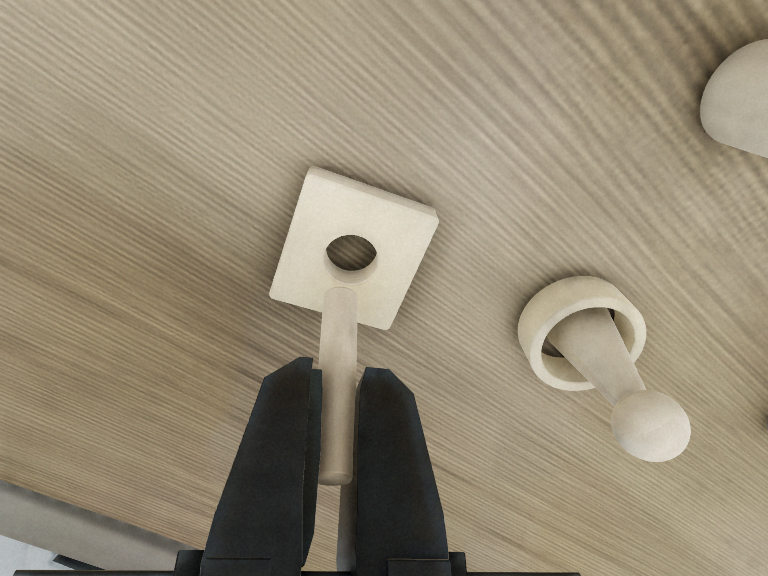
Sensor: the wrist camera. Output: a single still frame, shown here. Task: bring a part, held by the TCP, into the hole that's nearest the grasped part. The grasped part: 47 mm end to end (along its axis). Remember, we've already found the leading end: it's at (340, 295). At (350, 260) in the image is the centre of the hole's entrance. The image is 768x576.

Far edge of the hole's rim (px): (349, 284)
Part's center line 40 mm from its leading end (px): (333, 448)
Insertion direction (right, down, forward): [-0.04, -0.49, 0.87]
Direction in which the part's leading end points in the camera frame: [-0.02, -0.80, 0.60]
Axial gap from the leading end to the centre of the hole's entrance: 30 mm
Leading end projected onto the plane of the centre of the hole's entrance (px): (345, 248)
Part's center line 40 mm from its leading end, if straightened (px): (331, 402)

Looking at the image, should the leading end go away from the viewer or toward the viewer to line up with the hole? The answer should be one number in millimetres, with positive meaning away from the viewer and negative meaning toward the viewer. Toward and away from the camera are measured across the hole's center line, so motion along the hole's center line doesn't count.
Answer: 4

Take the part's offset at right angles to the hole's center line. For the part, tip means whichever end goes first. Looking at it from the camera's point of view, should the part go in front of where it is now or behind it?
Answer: behind

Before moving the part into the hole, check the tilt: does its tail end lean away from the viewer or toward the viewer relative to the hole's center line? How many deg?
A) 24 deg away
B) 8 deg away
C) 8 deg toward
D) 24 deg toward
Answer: A

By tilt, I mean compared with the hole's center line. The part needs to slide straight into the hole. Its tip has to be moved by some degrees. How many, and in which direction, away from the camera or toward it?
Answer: 24 degrees, away from the camera.
